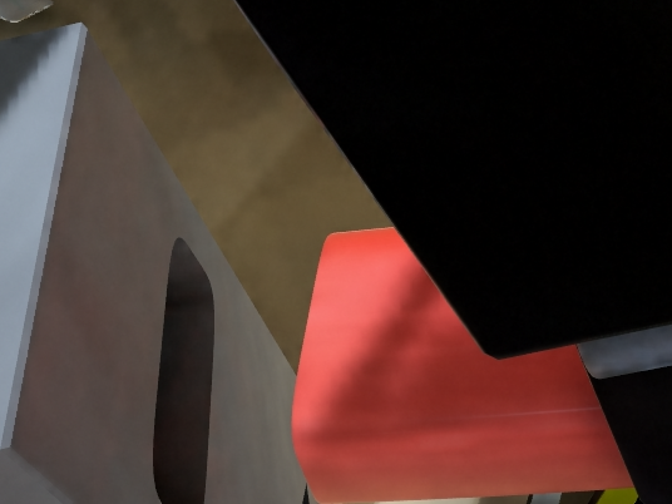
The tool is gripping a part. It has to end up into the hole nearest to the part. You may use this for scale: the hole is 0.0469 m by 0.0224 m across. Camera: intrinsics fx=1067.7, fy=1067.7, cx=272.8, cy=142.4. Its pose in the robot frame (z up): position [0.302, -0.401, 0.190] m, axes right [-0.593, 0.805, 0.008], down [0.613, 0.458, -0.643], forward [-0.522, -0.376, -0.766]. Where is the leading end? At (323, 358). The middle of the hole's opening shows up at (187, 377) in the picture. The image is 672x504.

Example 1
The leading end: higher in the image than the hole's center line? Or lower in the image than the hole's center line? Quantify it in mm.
0.0 mm

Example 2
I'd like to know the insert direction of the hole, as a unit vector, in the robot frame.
[0.56, -0.77, -0.30]

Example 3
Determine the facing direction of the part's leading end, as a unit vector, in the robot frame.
[0.49, -0.81, -0.31]

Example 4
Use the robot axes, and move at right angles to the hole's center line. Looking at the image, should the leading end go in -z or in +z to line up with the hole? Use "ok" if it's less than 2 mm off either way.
-z

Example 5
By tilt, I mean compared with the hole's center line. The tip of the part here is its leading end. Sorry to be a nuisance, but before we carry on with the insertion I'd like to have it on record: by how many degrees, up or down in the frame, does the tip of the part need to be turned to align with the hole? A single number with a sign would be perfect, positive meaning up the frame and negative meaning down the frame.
-3°

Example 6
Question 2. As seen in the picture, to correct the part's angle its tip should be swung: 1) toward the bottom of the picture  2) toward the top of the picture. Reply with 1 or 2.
1

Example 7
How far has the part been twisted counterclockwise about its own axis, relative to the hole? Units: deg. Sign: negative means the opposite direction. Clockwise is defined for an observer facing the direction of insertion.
-14

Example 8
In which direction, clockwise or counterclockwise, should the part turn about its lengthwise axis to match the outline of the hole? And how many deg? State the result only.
counterclockwise, 14°

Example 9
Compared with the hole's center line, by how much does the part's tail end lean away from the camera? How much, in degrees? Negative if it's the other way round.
-3

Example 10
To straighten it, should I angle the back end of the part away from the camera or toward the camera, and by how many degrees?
Away from the camera, 3 degrees

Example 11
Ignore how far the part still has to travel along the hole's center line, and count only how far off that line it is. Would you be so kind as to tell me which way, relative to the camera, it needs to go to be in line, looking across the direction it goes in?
Away from the camera
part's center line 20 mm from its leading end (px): (453, 348)
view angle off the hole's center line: 70°
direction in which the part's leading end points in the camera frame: [-0.95, 0.13, 0.29]
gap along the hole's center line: 24.0 mm
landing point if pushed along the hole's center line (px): (177, 378)
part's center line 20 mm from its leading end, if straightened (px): (453, 340)
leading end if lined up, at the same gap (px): (330, 357)
